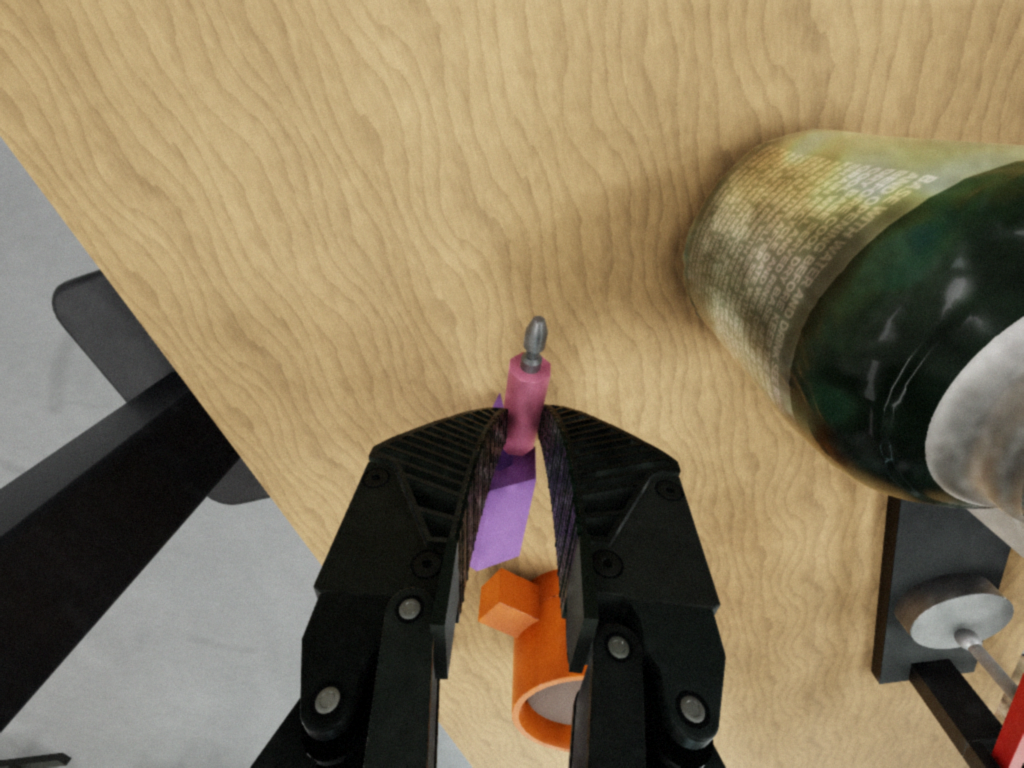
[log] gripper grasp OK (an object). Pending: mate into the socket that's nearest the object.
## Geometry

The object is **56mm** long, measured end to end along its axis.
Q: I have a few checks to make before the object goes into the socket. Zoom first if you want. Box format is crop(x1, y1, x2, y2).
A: crop(390, 290, 590, 490)
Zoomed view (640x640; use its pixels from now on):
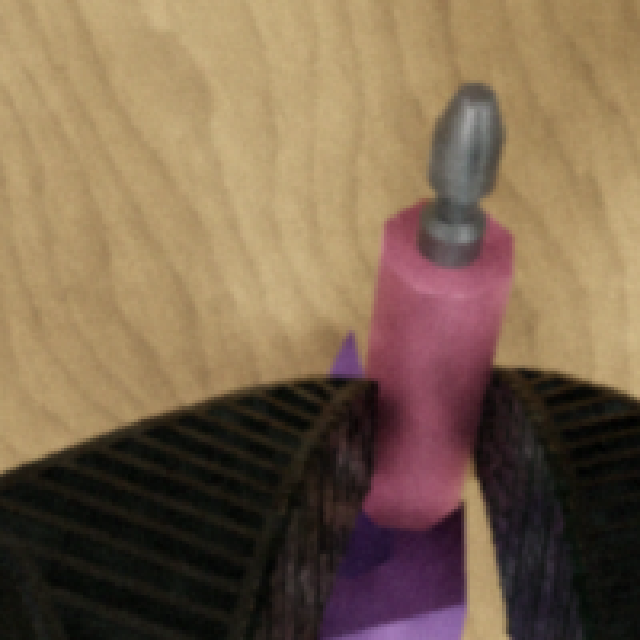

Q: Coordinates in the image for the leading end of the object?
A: (404, 483)

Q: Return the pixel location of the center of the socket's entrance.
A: (329, 532)

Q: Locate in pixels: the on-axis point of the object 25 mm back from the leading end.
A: (431, 338)

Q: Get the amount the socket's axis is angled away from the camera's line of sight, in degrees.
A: 51.0

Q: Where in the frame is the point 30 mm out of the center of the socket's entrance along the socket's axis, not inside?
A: (367, 288)

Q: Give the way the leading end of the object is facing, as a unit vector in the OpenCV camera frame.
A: [-0.10, 0.66, 0.75]

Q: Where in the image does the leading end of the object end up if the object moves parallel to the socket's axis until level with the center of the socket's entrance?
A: (401, 502)

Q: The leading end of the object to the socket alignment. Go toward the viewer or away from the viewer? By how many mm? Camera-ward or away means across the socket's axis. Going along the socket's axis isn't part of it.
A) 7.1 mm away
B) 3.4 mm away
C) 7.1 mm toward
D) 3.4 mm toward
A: C

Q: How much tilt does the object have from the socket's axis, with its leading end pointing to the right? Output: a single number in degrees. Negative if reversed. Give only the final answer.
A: 0.4

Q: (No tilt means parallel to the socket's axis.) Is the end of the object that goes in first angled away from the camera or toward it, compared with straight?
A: away

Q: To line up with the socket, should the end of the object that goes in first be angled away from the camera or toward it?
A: toward
